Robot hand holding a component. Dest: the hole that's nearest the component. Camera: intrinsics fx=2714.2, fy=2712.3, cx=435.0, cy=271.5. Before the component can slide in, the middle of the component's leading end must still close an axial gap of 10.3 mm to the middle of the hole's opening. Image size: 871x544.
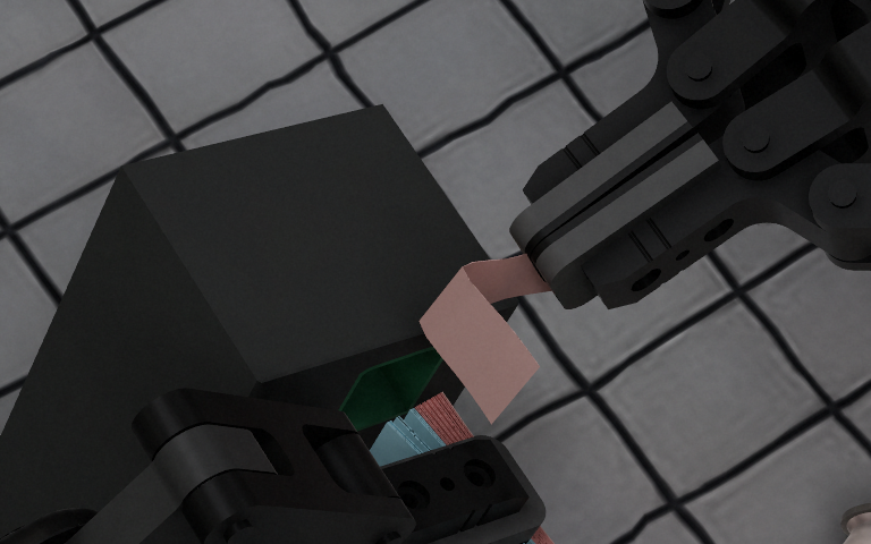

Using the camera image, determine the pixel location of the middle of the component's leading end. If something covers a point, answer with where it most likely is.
(398, 430)
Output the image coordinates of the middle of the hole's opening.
(386, 392)
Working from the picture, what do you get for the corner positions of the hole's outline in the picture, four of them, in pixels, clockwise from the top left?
(365, 370), (449, 344), (405, 414), (323, 441)
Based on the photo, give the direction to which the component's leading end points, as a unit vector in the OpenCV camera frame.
[-0.66, -0.70, 0.27]
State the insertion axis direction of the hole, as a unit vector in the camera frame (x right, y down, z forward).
[-0.52, -0.76, 0.39]
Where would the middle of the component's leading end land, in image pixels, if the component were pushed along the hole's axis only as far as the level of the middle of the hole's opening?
(371, 390)
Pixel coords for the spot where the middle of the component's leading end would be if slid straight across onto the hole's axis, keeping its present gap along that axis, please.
(412, 433)
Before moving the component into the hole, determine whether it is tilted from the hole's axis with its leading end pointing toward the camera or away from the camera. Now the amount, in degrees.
7 degrees toward
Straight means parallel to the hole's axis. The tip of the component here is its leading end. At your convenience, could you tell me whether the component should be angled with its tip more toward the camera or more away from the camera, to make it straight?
Away
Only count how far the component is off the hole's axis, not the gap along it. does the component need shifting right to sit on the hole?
yes
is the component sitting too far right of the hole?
no
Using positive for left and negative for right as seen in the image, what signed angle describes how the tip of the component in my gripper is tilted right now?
9°
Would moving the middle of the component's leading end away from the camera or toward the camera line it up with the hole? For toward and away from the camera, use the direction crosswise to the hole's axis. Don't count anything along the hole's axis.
away
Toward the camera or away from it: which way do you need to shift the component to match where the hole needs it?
Away
